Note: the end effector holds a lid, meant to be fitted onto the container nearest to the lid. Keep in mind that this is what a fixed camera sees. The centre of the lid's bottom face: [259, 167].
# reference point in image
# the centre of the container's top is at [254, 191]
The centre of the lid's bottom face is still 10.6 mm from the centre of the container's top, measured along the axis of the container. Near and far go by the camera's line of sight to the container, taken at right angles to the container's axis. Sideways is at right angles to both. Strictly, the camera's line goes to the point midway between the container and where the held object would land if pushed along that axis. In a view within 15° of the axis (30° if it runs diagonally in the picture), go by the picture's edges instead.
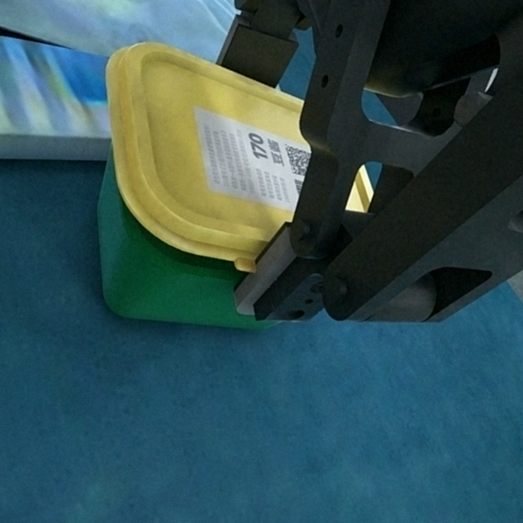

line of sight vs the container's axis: 52°

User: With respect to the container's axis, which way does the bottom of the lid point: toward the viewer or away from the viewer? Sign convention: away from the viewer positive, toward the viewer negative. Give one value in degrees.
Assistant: -1
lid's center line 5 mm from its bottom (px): [267, 157]
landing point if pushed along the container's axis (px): [242, 187]

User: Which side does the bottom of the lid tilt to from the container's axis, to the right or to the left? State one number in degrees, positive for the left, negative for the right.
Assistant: 1

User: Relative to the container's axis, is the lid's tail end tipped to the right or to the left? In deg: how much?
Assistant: right, 1°
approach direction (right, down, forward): [-0.53, 0.49, 0.69]

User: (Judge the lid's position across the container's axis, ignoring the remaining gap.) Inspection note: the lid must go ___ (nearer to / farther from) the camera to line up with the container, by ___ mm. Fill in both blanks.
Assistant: Farther from, 2.4 mm

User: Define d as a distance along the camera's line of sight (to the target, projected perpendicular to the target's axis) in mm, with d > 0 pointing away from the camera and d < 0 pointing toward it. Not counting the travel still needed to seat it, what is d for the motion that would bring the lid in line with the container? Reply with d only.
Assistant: 2.4
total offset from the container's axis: 4.5 mm
